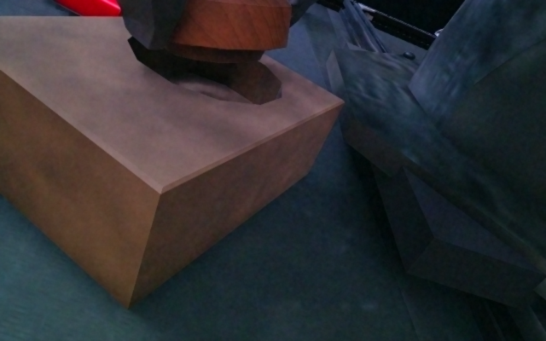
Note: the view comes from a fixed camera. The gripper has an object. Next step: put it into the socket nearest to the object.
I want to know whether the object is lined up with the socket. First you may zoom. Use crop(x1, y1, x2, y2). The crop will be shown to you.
crop(0, 0, 310, 310)
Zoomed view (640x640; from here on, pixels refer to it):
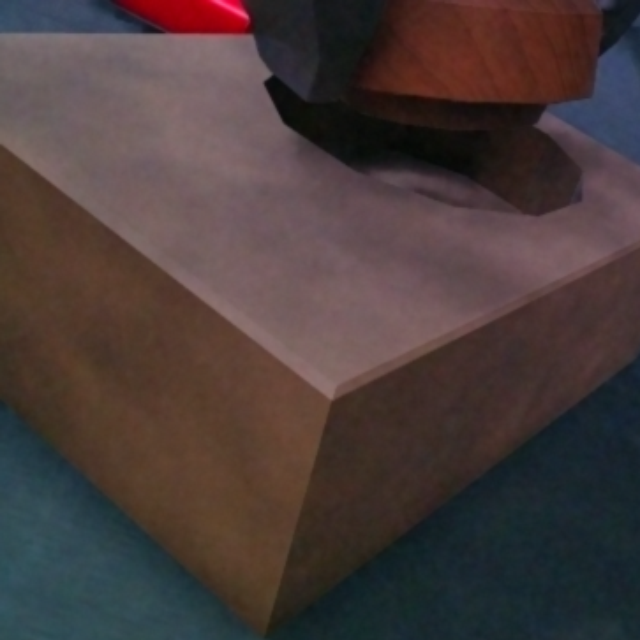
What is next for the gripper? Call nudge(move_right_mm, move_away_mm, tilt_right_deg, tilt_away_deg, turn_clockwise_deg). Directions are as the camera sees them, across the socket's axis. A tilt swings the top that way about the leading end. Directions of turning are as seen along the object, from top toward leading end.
nudge(-0.2, 0.9, 14, -8, 0)
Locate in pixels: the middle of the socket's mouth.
(435, 130)
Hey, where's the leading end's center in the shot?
(442, 109)
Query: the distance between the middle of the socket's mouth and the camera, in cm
13.0 cm
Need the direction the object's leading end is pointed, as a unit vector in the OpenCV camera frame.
[-0.12, 0.89, 0.44]
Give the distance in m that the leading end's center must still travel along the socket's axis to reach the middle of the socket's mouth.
0.0038 m
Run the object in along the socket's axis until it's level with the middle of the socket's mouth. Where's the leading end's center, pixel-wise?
(435, 132)
